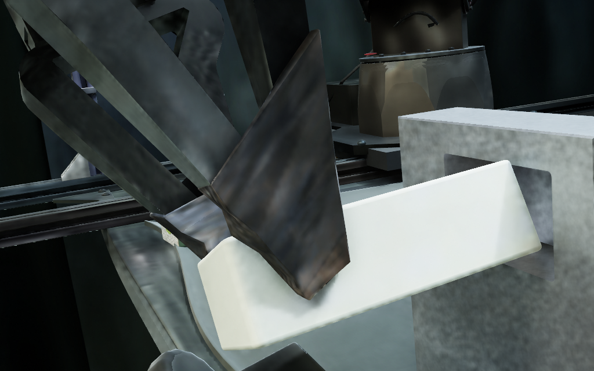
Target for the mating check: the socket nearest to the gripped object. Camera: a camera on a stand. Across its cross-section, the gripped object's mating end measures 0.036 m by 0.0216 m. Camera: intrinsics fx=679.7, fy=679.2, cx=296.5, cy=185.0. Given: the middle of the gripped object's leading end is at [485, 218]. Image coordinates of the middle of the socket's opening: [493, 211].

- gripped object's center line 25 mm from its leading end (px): [400, 244]
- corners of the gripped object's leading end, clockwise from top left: [435, 193], [512, 157], [546, 248], [462, 269]
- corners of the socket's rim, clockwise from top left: [443, 152], [551, 171], [554, 282], [449, 243]
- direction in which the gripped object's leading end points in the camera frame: [0.90, -0.23, 0.38]
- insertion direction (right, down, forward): [0.92, -0.17, 0.36]
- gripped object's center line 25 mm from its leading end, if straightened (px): [398, 238]
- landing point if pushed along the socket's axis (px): [490, 217]
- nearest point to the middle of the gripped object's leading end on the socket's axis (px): [488, 213]
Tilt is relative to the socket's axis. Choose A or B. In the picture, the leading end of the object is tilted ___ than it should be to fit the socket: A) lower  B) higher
B
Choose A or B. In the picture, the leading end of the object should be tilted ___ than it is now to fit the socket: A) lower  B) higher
A
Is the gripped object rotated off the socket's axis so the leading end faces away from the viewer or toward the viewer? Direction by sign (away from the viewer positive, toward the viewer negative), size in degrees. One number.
0
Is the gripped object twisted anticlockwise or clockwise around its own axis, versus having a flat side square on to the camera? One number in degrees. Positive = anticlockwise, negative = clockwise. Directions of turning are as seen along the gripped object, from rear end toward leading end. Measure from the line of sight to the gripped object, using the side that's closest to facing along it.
1
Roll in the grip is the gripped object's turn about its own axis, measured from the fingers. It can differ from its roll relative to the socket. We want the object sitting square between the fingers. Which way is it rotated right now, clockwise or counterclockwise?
Right now it's rotated counterclockwise, by 8°.
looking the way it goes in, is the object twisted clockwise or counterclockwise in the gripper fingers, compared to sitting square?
counterclockwise
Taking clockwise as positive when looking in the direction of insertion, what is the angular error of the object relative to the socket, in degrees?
-23°
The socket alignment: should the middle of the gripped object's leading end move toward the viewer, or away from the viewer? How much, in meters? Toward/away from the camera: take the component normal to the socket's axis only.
0.0020 m toward
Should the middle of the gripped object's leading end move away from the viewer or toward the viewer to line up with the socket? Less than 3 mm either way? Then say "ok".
ok
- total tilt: 4°
